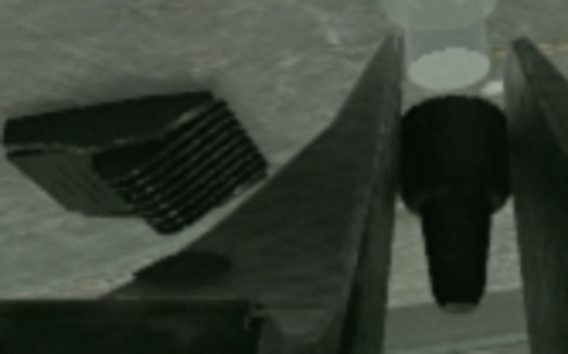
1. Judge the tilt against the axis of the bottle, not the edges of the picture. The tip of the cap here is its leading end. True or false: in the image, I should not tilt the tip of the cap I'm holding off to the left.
False
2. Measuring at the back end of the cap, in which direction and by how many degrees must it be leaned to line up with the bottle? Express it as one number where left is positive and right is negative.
-4°
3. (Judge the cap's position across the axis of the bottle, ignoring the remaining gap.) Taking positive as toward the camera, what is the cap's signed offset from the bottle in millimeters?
-5 mm
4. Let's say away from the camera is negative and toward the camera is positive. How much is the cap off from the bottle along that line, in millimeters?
-5 mm
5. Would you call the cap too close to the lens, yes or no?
No
